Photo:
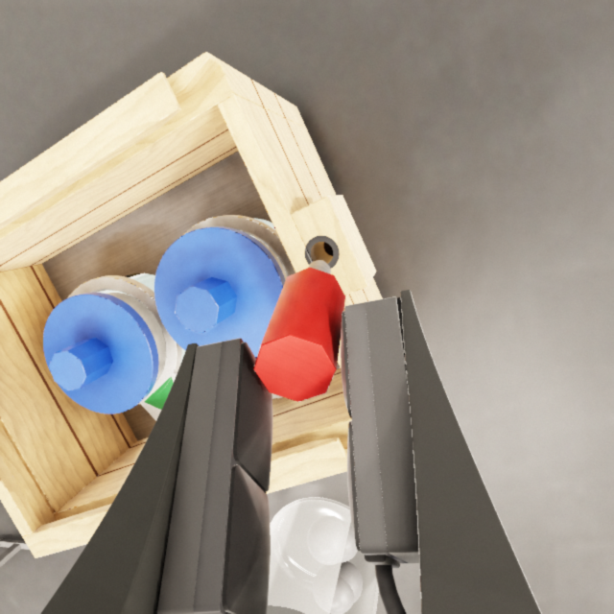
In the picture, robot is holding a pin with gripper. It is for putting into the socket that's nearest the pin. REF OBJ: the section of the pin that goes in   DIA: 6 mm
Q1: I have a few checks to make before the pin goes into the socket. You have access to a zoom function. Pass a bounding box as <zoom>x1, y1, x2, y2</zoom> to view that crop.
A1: <zoom>280, 230, 400, 350</zoom>
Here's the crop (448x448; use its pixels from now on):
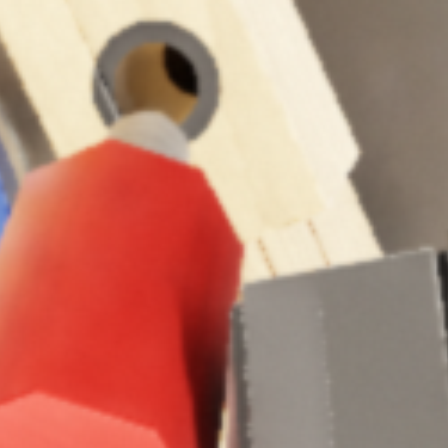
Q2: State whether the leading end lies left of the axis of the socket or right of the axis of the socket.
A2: Right
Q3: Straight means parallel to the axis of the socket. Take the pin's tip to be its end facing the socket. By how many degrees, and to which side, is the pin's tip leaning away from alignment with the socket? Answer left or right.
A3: 6 degrees, left
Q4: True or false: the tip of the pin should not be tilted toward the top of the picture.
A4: True
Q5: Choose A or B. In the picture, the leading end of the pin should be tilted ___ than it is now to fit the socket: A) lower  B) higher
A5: A
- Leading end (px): (152, 128)
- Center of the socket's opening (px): (155, 86)
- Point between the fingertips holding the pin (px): (103, 414)
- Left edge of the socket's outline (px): (112, 85)
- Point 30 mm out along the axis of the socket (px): (58, 147)
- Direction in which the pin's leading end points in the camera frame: [0.13, -0.49, 0.86]
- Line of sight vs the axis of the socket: 15°
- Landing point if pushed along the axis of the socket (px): (208, 87)
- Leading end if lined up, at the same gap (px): (91, 126)
